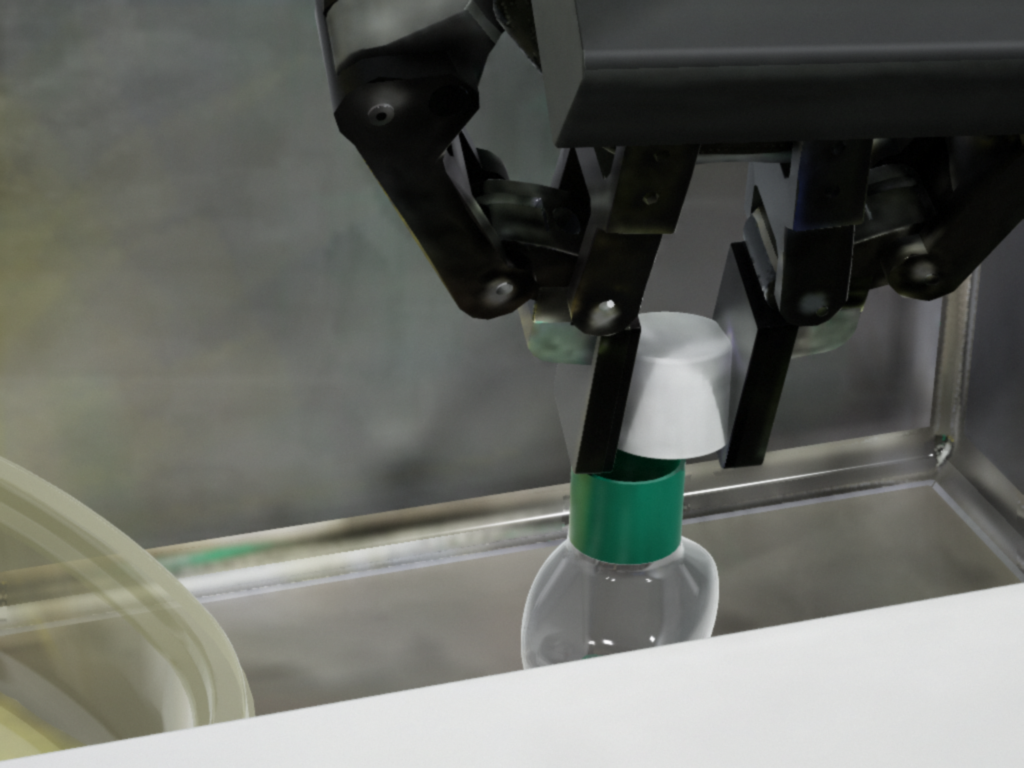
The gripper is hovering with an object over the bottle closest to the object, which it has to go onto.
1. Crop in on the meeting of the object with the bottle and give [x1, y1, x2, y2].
[480, 270, 810, 600]
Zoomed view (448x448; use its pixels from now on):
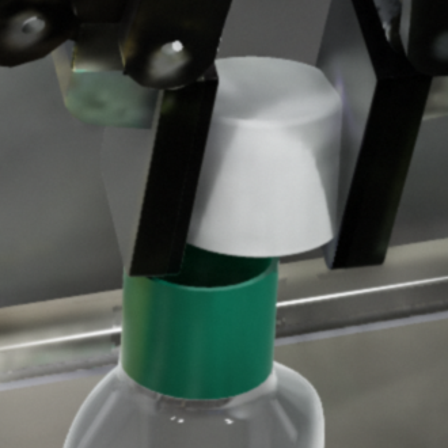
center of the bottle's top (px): [201, 252]
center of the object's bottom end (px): [252, 221]
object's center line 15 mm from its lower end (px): [256, 114]
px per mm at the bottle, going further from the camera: 3.7
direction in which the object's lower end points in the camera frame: [-0.02, 0.92, 0.40]
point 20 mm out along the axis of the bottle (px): [208, 115]
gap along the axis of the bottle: 4 mm
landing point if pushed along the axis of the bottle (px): [251, 250]
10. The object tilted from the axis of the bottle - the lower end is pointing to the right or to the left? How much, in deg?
right, 1°
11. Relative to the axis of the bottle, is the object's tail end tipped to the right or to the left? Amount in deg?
left, 1°
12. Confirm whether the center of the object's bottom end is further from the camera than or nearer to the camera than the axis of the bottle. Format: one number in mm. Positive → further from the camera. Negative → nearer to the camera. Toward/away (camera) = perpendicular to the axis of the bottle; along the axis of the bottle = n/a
1
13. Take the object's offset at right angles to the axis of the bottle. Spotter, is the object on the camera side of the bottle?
No
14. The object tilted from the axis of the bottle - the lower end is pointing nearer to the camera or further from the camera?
nearer
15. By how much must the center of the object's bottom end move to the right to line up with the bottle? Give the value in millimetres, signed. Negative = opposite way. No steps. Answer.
-6
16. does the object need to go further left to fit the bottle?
yes
